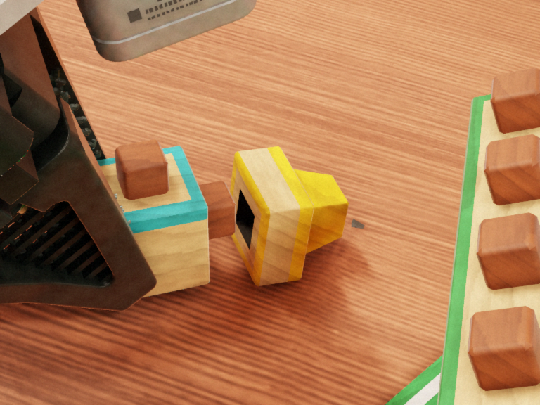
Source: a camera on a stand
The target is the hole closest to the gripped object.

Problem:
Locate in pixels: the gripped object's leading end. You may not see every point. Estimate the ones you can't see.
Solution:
[231, 207]
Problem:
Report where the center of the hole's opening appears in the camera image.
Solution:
[244, 219]
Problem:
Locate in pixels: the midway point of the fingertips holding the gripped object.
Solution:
[126, 258]
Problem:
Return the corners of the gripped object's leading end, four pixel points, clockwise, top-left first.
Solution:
[224, 176], [237, 203], [237, 237], [225, 210]
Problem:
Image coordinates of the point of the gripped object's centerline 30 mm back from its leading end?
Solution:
[136, 225]
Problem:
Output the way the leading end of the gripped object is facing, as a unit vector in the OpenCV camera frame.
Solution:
[0.95, -0.19, 0.24]
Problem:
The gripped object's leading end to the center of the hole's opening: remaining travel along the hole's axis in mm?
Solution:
6 mm
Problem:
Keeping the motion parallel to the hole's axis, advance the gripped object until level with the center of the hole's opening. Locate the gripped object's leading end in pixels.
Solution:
[249, 204]
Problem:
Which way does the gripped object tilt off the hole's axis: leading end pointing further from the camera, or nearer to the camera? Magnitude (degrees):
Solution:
Nearer, 6°
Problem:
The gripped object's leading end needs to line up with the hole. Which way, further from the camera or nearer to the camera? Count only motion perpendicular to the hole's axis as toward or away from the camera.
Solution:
Further
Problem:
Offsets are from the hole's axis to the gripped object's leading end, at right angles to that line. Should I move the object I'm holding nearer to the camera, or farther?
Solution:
I should move it farther.
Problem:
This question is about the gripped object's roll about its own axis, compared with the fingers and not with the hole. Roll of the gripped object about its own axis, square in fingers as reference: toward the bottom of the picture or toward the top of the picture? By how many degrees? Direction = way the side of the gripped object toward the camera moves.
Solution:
Up, 1°
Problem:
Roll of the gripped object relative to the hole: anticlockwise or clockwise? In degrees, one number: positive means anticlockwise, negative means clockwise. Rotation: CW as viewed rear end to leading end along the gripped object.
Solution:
2
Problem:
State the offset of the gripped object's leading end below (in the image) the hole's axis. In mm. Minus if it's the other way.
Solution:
-4
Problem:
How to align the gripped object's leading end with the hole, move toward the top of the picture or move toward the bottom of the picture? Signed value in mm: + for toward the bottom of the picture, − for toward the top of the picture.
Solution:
4
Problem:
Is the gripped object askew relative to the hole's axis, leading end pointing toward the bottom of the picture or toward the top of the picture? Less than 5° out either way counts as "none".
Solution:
none
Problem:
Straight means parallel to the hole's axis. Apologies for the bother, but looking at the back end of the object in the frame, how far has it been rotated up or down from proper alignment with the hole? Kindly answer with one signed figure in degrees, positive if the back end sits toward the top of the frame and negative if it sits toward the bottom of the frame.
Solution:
-3°
